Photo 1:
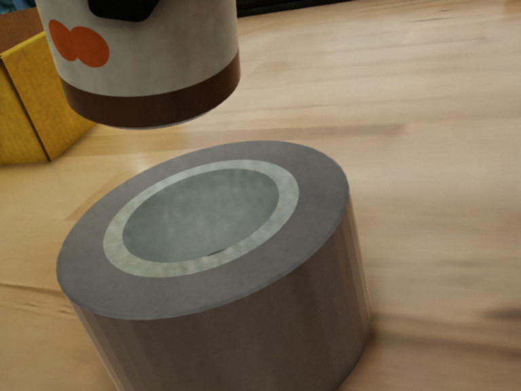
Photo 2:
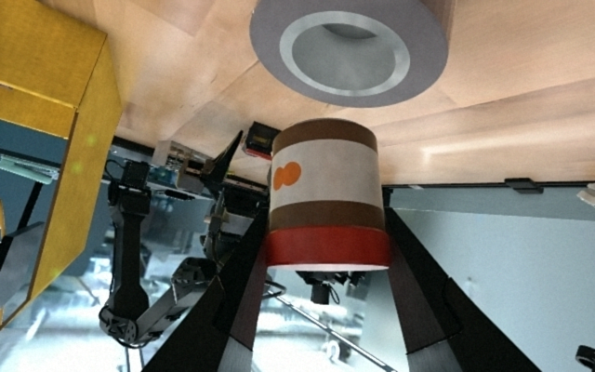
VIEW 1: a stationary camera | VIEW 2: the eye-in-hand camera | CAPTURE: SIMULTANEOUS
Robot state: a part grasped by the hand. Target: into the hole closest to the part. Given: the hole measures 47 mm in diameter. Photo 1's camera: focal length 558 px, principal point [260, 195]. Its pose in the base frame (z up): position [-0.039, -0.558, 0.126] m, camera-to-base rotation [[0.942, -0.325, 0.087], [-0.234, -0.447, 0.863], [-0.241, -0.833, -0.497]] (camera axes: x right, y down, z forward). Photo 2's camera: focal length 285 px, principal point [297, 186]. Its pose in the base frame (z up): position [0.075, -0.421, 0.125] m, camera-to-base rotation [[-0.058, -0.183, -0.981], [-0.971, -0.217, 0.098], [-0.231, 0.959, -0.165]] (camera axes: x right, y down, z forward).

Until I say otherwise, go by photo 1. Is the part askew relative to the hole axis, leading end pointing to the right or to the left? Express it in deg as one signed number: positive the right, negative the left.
-8
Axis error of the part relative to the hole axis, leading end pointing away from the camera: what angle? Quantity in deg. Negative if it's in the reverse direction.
14
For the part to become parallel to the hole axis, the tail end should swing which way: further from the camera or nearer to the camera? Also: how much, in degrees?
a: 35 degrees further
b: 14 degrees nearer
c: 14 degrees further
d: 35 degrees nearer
c
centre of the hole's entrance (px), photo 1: [200, 210]
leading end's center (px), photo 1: [154, 84]
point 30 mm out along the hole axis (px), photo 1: [166, 117]
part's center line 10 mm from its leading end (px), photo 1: [148, 48]
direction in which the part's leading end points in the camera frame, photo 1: [0.04, 0.75, 0.66]
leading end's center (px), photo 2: [323, 143]
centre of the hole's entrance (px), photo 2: [341, 62]
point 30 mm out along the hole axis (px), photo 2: [327, 123]
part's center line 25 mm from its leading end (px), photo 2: [325, 198]
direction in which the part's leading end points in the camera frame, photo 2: [0.01, -0.94, 0.33]
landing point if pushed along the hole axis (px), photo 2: [342, 62]
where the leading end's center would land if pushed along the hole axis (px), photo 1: [200, 211]
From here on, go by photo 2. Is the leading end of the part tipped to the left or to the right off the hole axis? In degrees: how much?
13 degrees left
